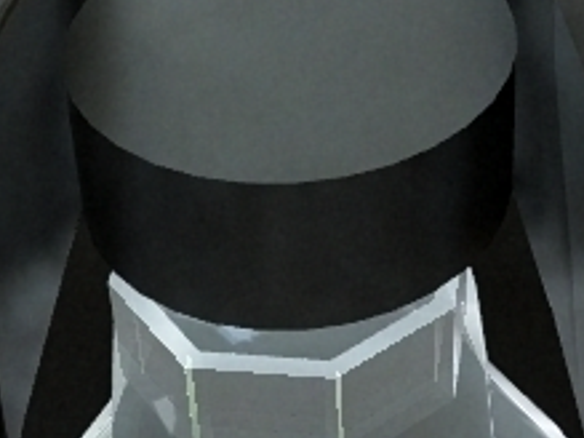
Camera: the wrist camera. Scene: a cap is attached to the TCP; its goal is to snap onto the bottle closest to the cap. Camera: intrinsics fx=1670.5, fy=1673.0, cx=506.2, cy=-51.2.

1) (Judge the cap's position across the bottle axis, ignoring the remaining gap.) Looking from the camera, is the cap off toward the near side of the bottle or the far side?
Far side
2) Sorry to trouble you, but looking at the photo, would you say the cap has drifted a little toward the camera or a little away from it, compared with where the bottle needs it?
away
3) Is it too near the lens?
No
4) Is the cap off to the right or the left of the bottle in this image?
The right
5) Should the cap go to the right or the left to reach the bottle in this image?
The left
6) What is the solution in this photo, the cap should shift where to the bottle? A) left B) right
A
